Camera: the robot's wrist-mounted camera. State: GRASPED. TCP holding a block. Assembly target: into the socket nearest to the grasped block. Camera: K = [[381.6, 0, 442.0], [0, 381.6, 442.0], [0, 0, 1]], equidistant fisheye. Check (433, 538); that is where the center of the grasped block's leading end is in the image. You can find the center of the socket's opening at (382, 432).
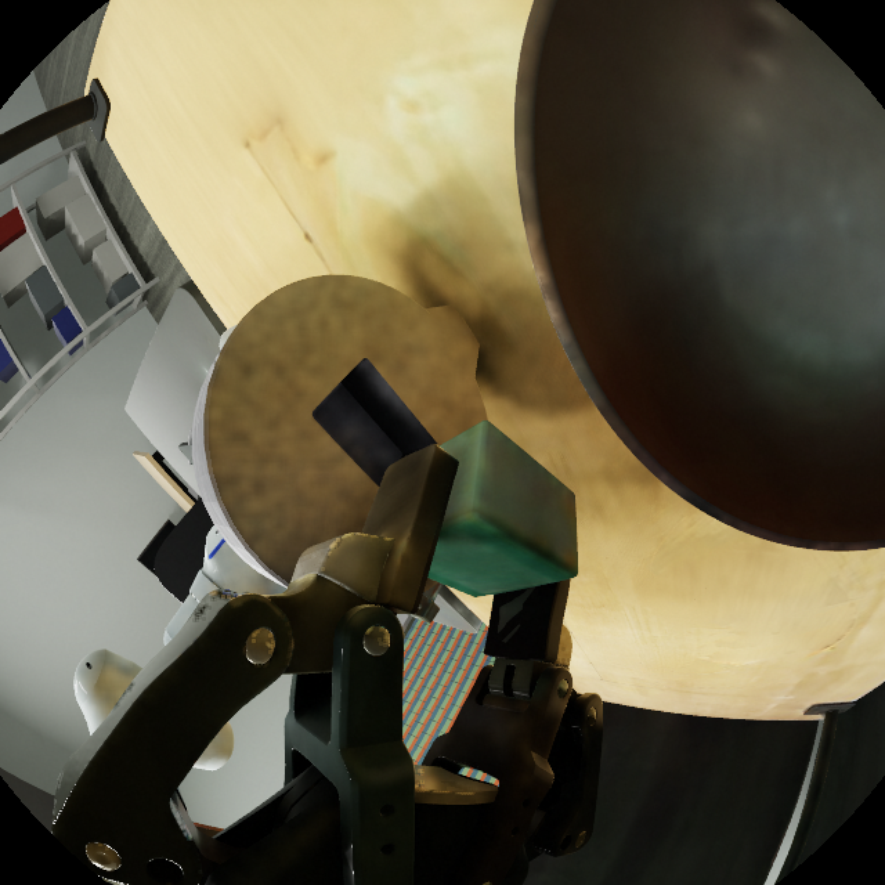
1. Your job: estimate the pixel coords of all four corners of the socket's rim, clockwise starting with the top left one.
(365, 355), (440, 446), (401, 509), (310, 414)

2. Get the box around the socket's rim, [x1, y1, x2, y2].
[310, 355, 440, 509]

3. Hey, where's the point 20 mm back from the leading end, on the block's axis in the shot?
(484, 521)

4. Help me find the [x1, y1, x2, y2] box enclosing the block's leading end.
[368, 471, 482, 599]

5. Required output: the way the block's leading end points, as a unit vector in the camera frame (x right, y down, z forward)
[-0.68, 0.39, 0.62]

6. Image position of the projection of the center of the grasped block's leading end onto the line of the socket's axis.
(417, 422)

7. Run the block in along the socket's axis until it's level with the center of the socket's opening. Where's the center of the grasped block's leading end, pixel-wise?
(397, 536)

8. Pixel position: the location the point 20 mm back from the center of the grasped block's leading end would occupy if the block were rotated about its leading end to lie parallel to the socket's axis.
(485, 541)

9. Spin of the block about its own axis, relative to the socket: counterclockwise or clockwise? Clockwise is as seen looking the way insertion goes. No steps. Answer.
counterclockwise

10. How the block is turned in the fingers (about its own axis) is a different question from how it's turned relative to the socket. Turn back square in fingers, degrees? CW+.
+2°

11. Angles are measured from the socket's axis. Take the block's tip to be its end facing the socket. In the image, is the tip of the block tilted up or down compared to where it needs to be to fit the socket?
down

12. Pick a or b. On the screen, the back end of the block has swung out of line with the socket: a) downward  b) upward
b

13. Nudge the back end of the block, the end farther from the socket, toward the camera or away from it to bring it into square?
Toward the camera

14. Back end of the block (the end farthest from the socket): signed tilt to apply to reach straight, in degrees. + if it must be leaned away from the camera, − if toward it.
-3°

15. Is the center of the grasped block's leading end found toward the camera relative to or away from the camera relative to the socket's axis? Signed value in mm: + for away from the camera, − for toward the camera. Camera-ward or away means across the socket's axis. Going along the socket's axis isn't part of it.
1.4

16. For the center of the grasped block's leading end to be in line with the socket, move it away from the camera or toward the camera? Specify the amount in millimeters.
toward, 1.4 mm

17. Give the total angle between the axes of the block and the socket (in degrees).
15 deg
